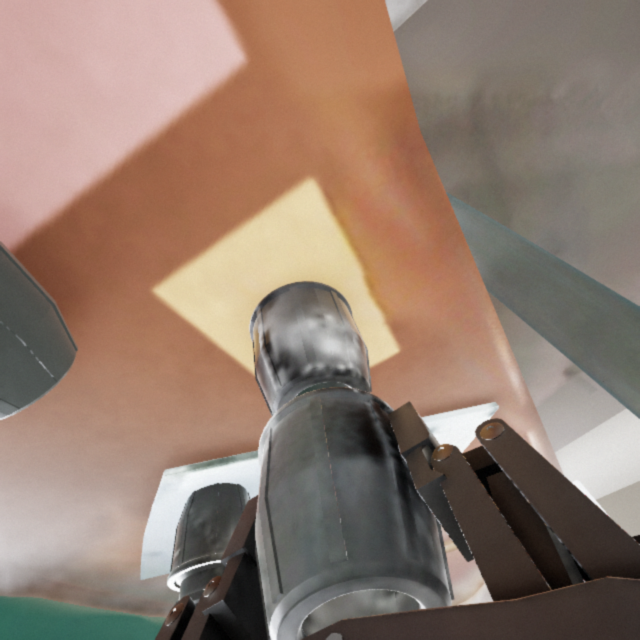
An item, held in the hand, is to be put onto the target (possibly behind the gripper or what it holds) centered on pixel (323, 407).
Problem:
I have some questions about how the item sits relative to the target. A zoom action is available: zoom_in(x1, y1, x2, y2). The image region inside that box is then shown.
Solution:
zoom_in(130, 270, 500, 640)
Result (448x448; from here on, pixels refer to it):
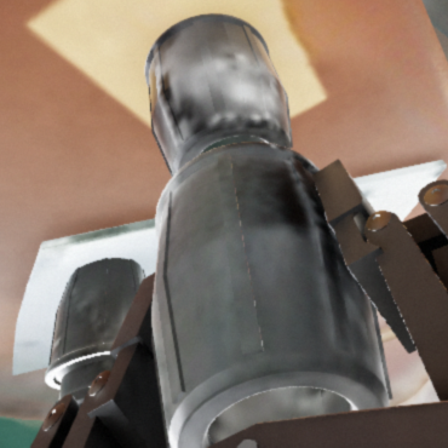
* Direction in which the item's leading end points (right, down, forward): [-0.08, -0.35, 0.93]
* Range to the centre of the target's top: 11.3 cm
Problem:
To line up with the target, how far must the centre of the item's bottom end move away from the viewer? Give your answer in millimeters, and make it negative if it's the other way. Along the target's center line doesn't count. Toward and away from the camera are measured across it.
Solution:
-4.2
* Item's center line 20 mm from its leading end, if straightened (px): (267, 299)
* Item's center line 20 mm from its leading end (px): (257, 285)
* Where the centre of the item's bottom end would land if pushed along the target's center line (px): (234, 174)
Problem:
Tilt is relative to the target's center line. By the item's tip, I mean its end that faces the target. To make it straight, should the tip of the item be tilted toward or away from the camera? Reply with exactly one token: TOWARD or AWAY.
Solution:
TOWARD
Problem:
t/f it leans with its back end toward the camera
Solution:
true
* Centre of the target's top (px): (234, 165)
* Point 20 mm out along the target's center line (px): (251, 232)
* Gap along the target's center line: 13.5 mm
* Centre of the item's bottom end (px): (245, 217)
